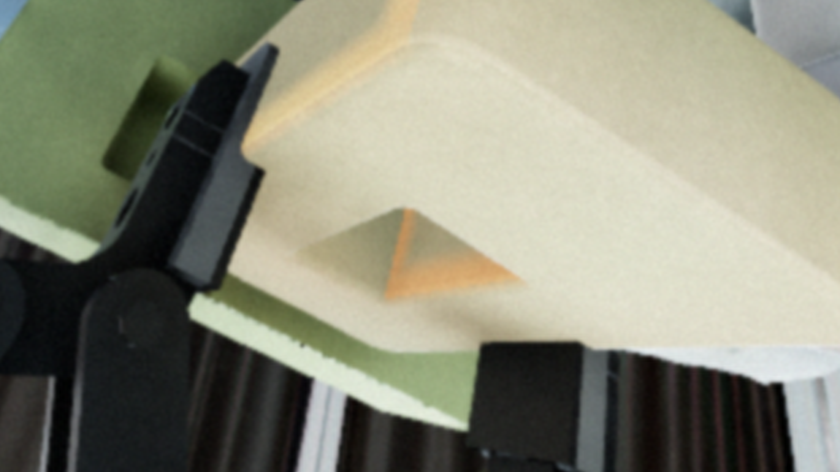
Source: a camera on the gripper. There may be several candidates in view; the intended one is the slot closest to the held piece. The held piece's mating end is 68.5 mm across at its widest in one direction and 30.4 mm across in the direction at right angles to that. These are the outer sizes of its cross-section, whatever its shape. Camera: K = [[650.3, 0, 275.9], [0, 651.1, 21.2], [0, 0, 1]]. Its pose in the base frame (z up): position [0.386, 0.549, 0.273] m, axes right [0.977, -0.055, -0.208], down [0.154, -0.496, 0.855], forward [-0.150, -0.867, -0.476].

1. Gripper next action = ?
Tilt the held piece's back end 3.9° towards the camera, pivoting on its leading end. Move the held piece 14.4 mm up in the image and 0.7 mm towards the camera. Then guide it straight in.
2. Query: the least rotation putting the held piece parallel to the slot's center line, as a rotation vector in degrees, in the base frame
[3, -1, 3]
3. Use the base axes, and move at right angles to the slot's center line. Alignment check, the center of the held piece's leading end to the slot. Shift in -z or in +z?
-z
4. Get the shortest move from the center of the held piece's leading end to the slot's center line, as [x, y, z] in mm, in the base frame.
[-7.6, 3.9, -11.6]
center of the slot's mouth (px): (256, 173)
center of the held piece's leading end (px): (284, 228)
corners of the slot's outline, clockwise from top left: (160, 52), (387, 179), (353, 296), (98, 165)
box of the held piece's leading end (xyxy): [138, 109, 404, 350]
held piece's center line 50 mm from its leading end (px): (416, 187)
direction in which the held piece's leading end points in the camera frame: [-0.45, 0.40, 0.80]
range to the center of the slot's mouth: 16.5 cm
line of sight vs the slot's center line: 24.2°
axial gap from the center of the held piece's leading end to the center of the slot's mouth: 4.3 mm
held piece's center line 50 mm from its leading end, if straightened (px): (404, 198)
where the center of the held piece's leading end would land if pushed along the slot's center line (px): (277, 230)
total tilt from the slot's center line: 4.0°
